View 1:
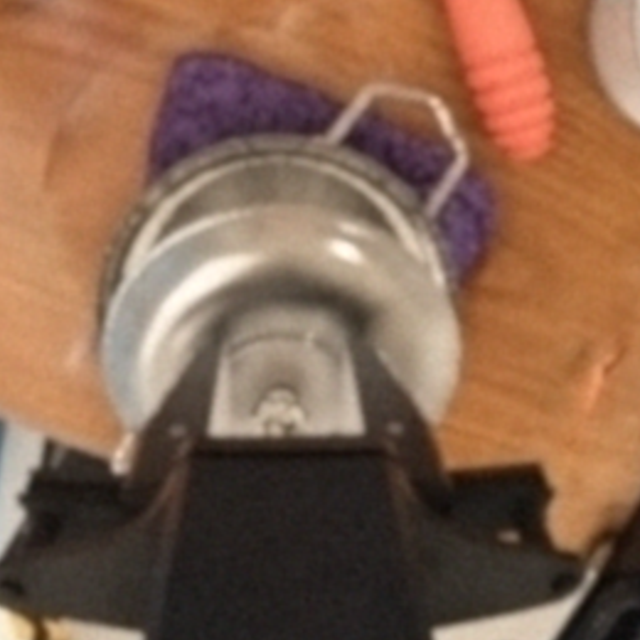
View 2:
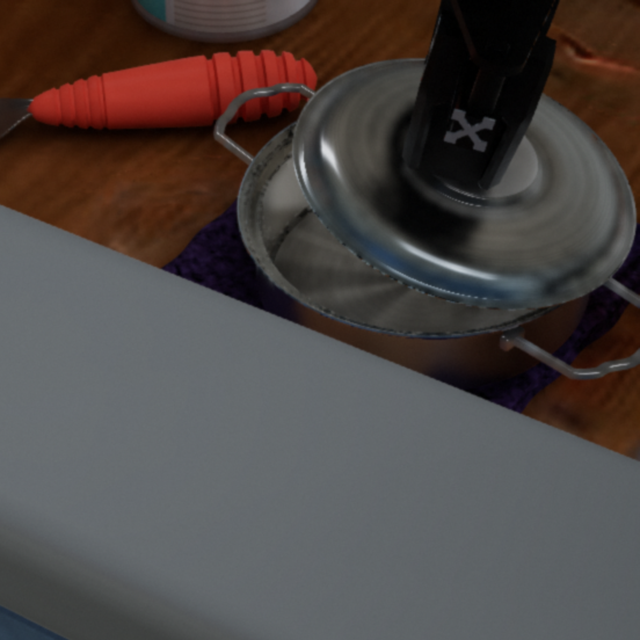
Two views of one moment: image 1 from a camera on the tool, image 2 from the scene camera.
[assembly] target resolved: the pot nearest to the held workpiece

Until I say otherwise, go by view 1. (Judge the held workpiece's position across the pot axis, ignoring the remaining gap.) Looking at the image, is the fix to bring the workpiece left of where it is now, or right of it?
The fix is to bring it left.
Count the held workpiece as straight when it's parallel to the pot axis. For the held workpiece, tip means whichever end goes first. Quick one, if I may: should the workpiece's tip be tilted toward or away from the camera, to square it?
Away
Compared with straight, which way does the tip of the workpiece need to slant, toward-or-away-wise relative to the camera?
Away from the camera
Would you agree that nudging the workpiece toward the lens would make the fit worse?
No
